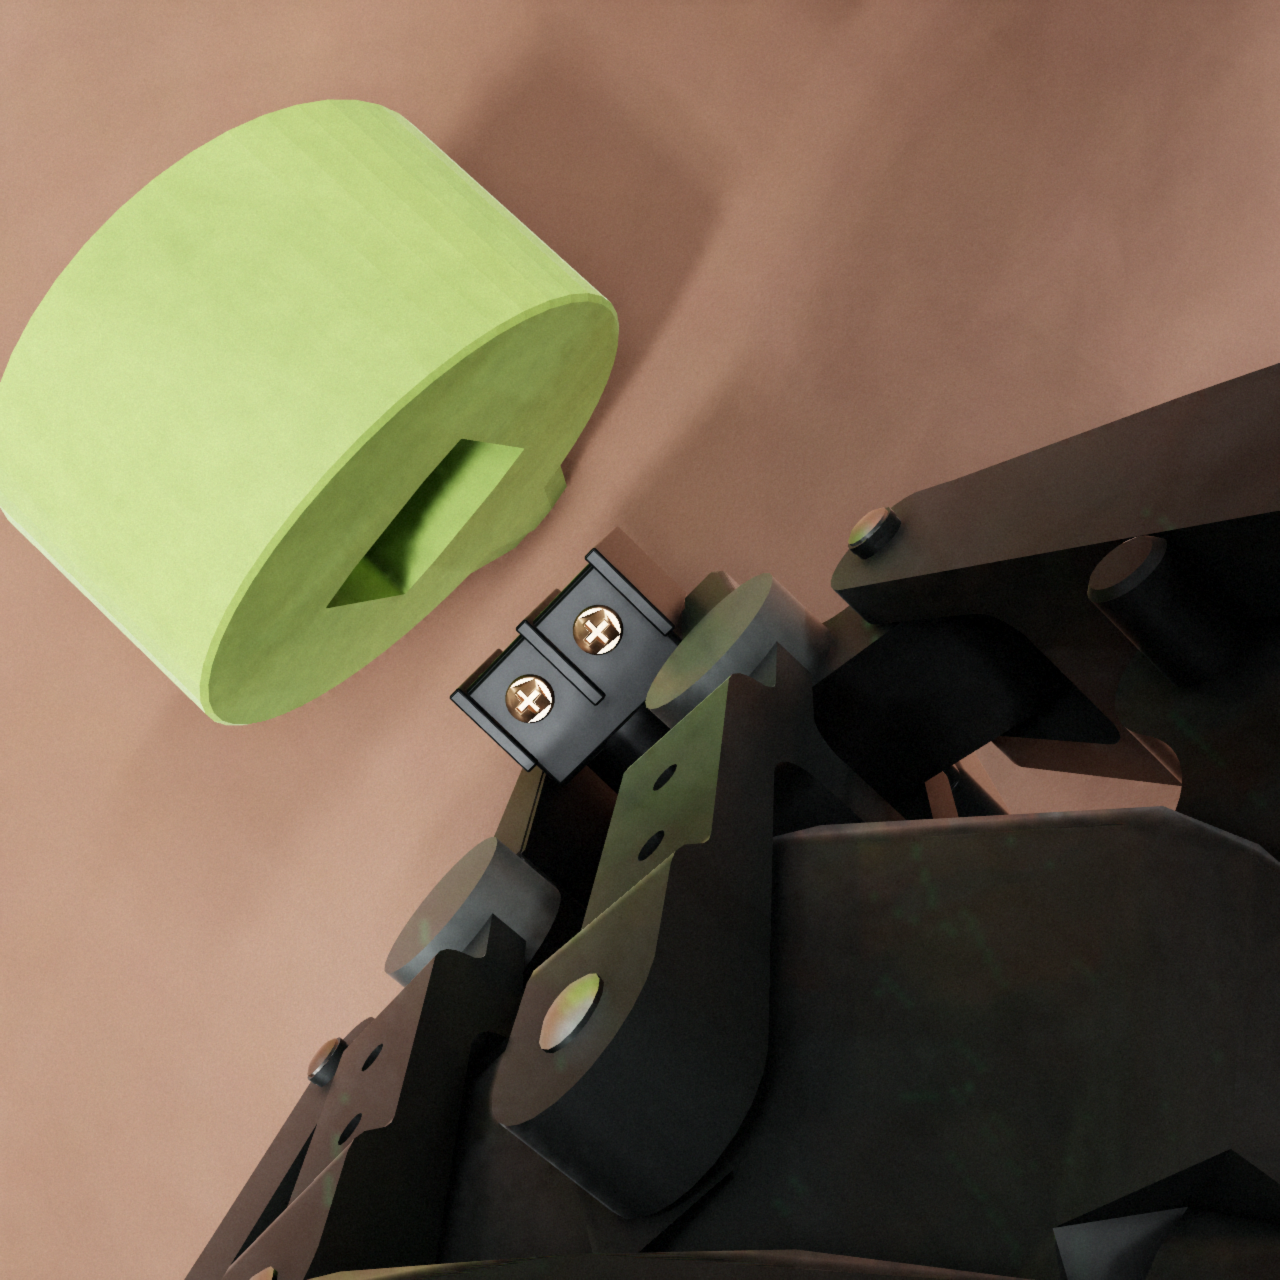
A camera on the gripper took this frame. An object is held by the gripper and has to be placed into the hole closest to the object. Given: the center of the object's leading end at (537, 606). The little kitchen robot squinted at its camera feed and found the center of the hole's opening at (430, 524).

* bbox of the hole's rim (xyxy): [321, 438, 526, 609]
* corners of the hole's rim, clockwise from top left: (458, 438), (526, 448), (407, 593), (321, 609)
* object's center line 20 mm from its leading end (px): (645, 711)
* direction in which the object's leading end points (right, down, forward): [-0.72, -0.69, -0.08]
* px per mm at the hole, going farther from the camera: 2.1
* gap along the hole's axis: 19.5 mm
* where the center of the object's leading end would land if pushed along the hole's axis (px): (431, 507)
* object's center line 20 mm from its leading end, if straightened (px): (648, 710)
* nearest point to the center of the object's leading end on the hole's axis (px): (532, 620)
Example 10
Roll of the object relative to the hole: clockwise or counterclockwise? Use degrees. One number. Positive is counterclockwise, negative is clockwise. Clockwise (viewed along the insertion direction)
0
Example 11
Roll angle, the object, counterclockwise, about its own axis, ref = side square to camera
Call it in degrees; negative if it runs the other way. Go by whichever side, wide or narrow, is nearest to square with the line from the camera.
15
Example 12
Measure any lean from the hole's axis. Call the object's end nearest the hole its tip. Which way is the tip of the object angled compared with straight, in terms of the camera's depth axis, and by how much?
Toward the camera, 9°
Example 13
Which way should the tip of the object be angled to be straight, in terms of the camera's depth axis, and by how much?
Away from the camera, 9°
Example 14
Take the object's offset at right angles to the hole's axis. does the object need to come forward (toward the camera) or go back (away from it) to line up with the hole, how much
back, 5.2 mm
